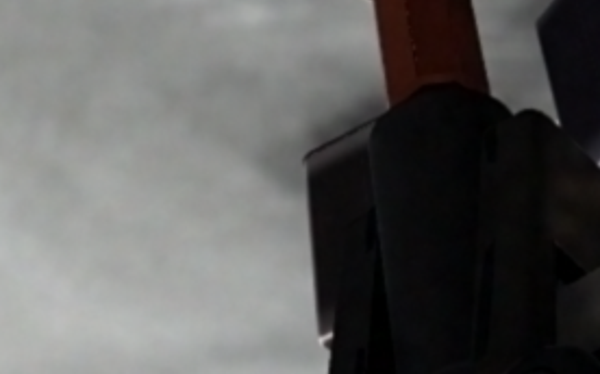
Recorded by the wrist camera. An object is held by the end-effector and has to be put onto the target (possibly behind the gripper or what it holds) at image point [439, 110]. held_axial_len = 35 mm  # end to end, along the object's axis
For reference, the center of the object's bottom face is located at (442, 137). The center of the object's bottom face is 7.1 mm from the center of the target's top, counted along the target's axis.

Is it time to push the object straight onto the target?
Not yet. Swing the object's back end 3 deg toward the camera, pivoting on its leading end. Shift the object 2.9 mm away from the camera. Then slide it straight on.
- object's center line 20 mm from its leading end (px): (467, 282)
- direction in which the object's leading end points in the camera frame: [-0.15, -0.70, 0.70]
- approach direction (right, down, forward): [-0.15, -0.67, 0.73]
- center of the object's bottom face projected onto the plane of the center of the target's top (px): (435, 93)
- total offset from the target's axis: 2.9 mm
